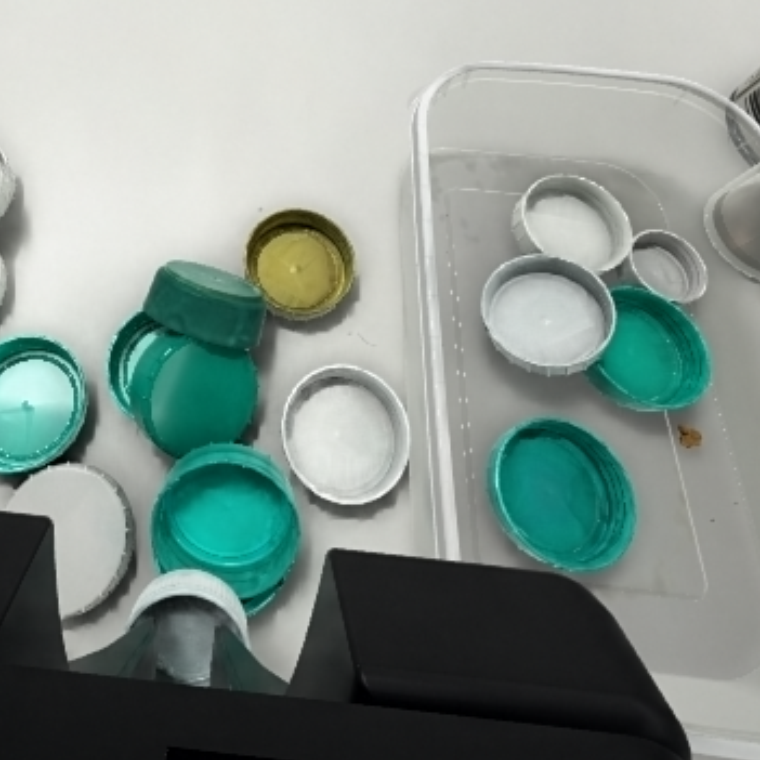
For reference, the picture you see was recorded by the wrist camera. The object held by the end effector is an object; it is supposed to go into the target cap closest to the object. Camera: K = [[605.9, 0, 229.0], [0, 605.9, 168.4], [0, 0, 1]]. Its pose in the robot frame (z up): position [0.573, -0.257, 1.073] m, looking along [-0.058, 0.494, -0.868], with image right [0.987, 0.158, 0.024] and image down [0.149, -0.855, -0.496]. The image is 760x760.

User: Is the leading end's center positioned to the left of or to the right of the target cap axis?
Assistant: Left

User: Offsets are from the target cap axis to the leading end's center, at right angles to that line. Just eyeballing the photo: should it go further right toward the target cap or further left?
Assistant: It should go further right.

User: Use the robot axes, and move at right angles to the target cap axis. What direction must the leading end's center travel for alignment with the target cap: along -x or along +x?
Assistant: +x

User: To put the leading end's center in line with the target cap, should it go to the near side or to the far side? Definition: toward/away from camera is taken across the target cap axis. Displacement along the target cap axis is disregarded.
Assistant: Near side

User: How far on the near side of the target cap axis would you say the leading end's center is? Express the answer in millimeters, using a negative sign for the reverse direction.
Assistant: -2.4

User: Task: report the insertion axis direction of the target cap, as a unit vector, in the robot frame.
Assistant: [-0.02, 0.60, -0.80]

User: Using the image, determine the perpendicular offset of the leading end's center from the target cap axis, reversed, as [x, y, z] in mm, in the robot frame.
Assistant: [5.9, 2.1, 1.4]

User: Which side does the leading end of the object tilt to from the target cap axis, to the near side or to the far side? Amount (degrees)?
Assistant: 8° to the far side

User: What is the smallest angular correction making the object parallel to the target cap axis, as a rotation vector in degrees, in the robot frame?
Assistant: [8, 0, 0]

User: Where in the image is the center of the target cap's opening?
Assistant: [224, 532]

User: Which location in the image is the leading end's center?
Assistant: [189, 623]

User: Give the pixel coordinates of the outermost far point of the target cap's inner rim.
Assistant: [216, 597]

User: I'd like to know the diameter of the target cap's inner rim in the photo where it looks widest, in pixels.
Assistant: 143

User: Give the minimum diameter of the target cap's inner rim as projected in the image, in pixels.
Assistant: 131

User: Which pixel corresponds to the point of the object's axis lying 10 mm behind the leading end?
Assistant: [184, 658]

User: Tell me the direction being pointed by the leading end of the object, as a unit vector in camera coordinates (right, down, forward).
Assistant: [0.04, 0.02, 1.00]

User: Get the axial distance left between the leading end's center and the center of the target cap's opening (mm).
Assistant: 27.3

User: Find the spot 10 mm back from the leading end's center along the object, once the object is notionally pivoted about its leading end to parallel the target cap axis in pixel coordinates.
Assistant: [183, 664]

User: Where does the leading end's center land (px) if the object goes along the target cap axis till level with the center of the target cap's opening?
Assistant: [201, 537]
